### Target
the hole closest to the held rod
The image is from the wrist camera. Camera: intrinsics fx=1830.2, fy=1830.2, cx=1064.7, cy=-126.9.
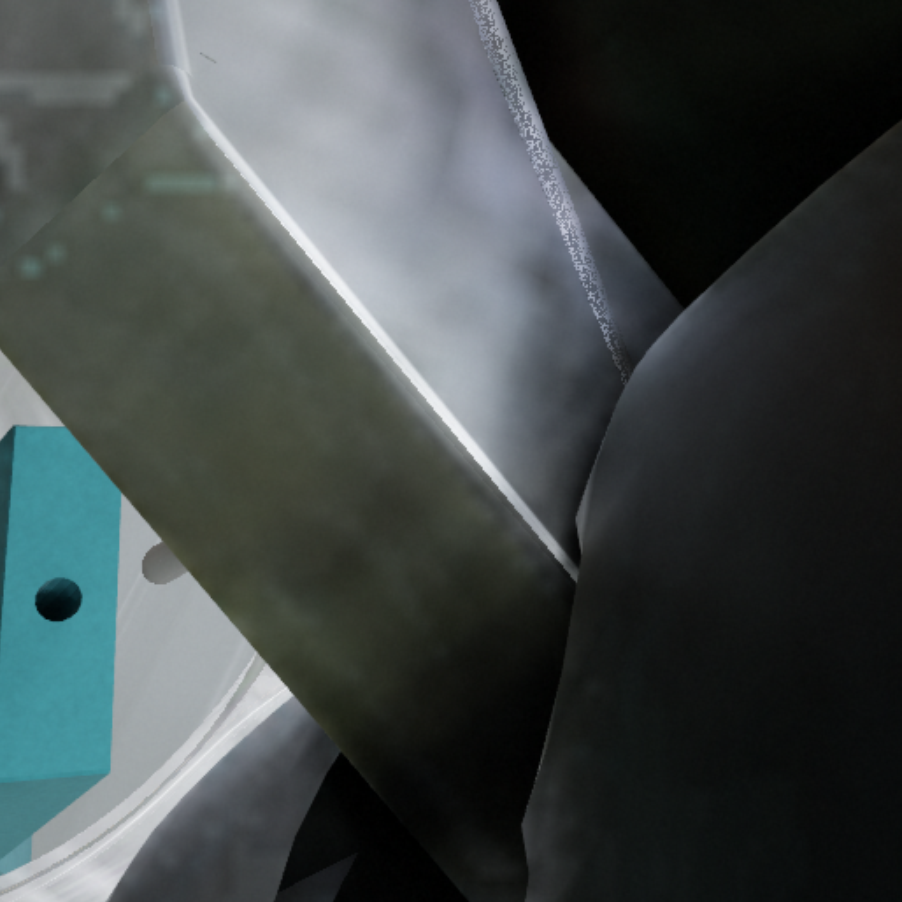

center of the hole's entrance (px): x=58, y=599
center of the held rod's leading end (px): x=155, y=568
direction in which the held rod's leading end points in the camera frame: [-0.70, 0.47, 0.54]
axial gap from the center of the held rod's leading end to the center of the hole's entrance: 23 mm
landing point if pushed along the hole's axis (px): x=94, y=624

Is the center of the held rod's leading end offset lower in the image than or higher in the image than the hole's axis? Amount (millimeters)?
2 mm lower

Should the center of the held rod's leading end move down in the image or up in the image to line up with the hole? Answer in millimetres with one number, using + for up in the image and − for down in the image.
2

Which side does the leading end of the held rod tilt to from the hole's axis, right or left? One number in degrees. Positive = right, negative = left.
-4
